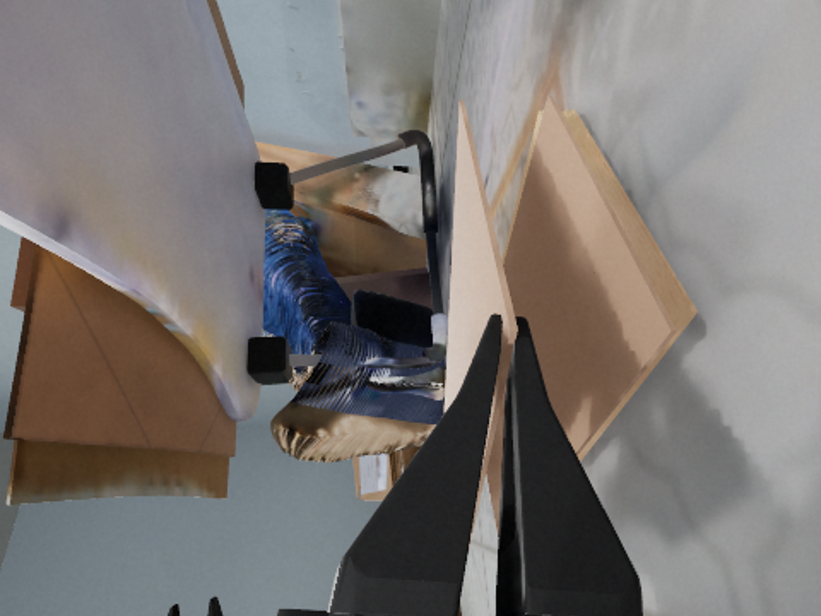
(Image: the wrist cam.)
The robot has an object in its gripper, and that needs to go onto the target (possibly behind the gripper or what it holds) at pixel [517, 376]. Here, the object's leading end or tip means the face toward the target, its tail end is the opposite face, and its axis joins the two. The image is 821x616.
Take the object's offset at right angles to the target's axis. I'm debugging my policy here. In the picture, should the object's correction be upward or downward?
Upward
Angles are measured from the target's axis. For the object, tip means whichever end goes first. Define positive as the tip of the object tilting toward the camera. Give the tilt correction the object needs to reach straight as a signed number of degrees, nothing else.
-4
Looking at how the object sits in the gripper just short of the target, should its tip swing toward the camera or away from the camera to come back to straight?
Its tip should swing 4° away from the camera.
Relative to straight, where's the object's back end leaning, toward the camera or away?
It's leaning away from the camera.
